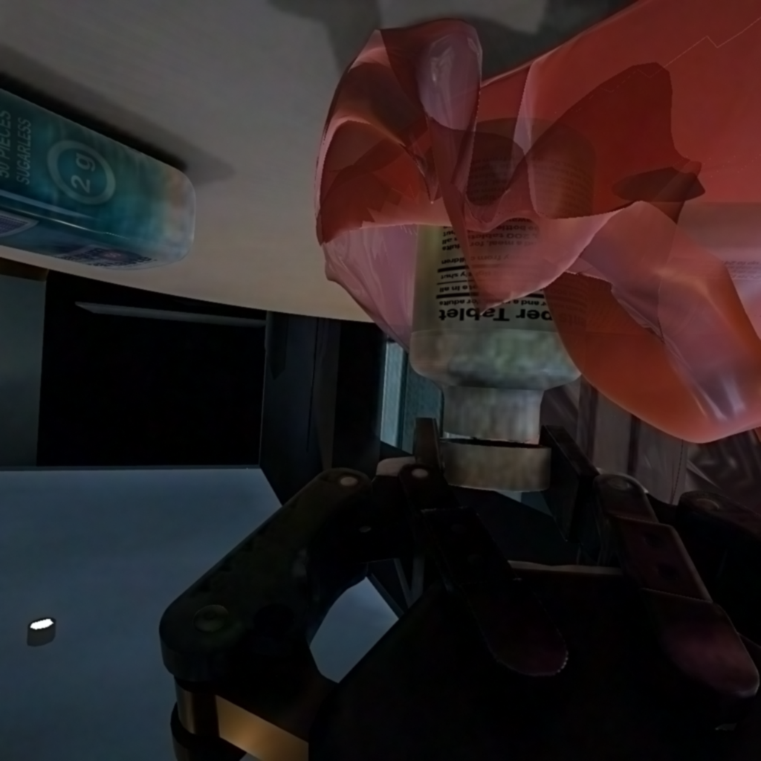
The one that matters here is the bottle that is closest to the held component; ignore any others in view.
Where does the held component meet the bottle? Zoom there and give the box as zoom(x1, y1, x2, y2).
zoom(380, 340, 600, 560)
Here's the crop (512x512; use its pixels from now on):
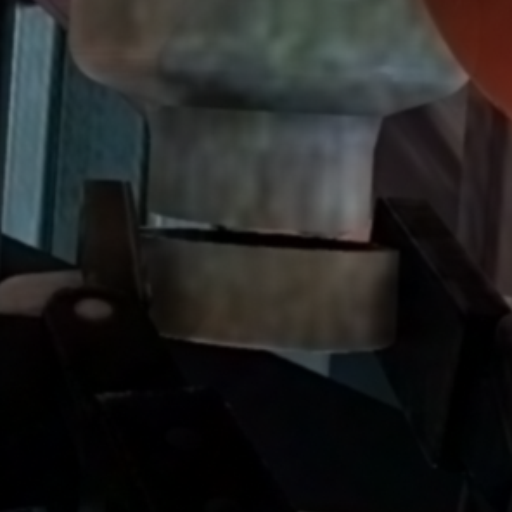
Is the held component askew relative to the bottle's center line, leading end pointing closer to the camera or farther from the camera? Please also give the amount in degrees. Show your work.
Leading end at (255, 238)
10 mm back along its center line: (252, 308)
If it were straight, that would be at (251, 307)
The difference has a component of 0.9 px closer to the camera
At about 1.29 px/mm, that's 0.9 / 1.29 = 0.7 mm
Its tail end leans asin(0.7 / 10) = 4° that way, so its leading end points farther from the camera
Final answer: farther, 4°
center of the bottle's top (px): (255, 216)
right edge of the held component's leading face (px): (398, 248)
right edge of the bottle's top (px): (370, 225)
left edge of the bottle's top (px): (146, 207)
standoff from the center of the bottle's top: 3.4 mm
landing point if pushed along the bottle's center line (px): (256, 214)
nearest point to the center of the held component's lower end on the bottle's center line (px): (254, 240)
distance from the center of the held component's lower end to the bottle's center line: 2.1 mm
